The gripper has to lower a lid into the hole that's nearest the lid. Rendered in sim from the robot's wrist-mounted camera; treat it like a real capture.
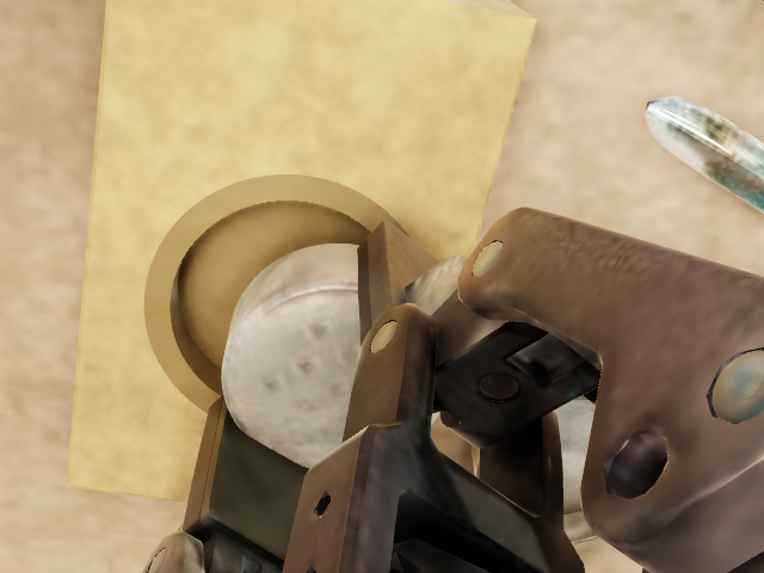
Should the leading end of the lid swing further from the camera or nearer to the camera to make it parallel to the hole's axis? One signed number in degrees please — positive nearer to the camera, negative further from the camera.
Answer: -4
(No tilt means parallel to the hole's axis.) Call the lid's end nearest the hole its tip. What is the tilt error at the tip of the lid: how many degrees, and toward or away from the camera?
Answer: 4° toward the camera
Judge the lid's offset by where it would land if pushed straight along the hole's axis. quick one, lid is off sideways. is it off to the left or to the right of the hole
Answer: to the right
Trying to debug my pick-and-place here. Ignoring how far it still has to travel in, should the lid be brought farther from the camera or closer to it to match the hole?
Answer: Closer
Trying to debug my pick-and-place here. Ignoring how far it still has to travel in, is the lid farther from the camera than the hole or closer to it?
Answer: Farther
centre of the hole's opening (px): (288, 313)
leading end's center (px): (335, 337)
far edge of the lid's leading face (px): (330, 424)
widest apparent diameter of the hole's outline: 236 px
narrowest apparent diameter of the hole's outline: 213 px
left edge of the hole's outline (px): (167, 309)
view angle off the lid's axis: 32°
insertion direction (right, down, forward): [-0.05, -0.42, 0.91]
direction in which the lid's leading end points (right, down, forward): [-0.05, -0.48, 0.88]
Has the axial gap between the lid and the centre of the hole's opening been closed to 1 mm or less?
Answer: no
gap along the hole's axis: 4.6 mm
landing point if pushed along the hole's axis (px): (335, 326)
